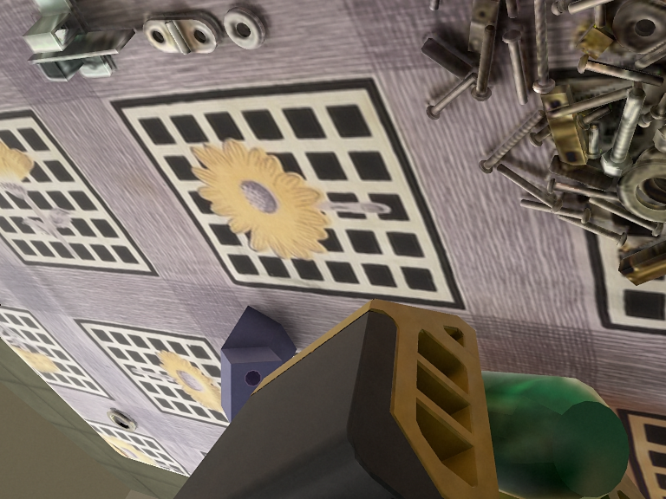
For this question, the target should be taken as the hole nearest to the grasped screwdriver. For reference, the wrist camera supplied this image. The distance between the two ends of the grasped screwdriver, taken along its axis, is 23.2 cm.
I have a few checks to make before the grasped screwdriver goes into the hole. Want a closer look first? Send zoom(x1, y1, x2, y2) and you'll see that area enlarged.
zoom(200, 330, 300, 430)
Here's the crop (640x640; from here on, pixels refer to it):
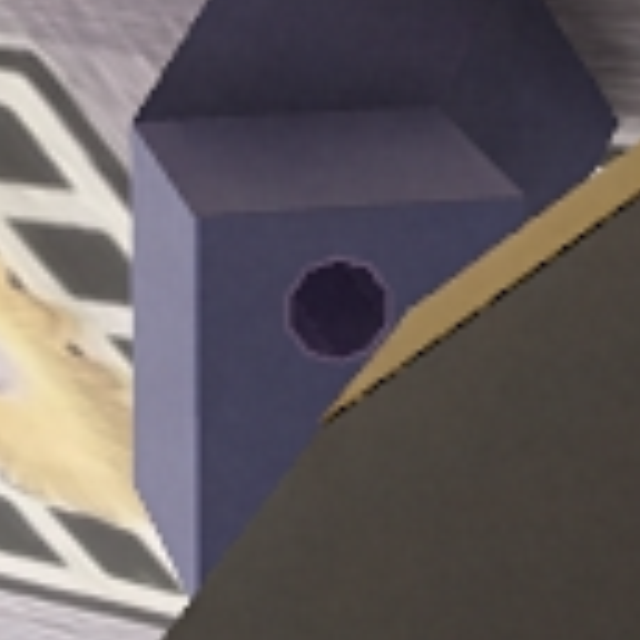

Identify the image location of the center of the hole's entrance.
[338, 309]

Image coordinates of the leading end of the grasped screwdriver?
[417, 323]

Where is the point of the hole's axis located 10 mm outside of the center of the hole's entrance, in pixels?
[362, 342]

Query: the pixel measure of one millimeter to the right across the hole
13.1

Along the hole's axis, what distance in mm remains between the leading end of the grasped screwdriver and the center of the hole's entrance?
17 mm

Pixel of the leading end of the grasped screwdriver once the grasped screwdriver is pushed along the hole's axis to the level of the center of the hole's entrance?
[373, 269]

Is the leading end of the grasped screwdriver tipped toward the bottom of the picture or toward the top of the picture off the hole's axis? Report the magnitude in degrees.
Hard to tell from this view: somewhere between 10° up and 40° down. I'd look again from closer, or from another side.

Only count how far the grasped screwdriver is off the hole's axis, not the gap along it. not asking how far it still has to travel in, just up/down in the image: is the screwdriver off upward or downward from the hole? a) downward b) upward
b

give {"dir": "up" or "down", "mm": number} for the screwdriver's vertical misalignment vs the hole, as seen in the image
{"dir": "up", "mm": 3}

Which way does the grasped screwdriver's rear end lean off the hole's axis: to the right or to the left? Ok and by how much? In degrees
Hard to tell from this view: somewhere between 3° left and 47° right. A closer look or another angle would help.

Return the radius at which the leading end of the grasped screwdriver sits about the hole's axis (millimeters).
4 mm
